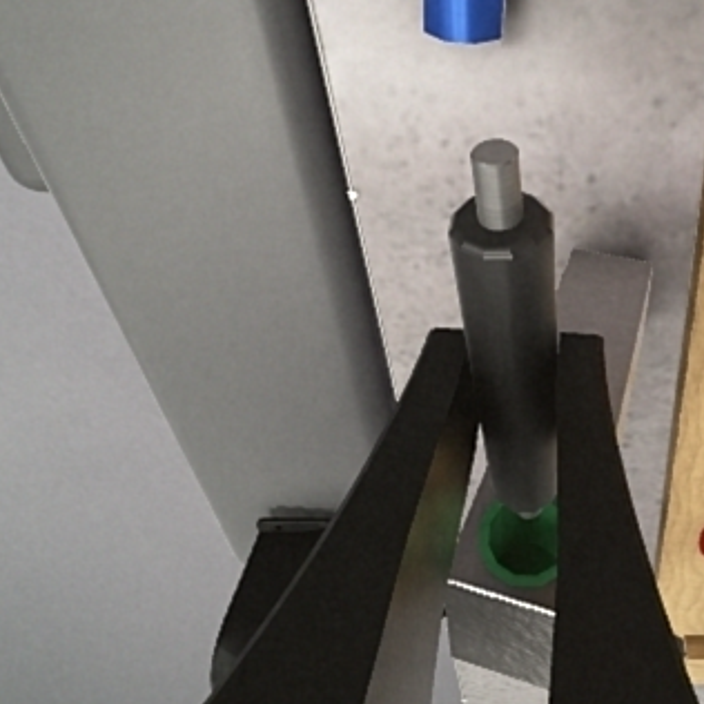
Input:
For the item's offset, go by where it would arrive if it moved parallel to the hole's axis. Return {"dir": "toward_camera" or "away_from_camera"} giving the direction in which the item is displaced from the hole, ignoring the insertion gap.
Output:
{"dir": "away_from_camera"}
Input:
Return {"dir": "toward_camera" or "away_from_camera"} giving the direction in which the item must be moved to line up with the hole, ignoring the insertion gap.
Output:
{"dir": "toward_camera"}
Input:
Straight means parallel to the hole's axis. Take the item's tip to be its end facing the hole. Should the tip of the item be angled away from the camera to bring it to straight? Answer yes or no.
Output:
no
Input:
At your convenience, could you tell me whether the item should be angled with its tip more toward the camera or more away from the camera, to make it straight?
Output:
Toward
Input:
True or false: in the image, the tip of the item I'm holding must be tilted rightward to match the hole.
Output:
False
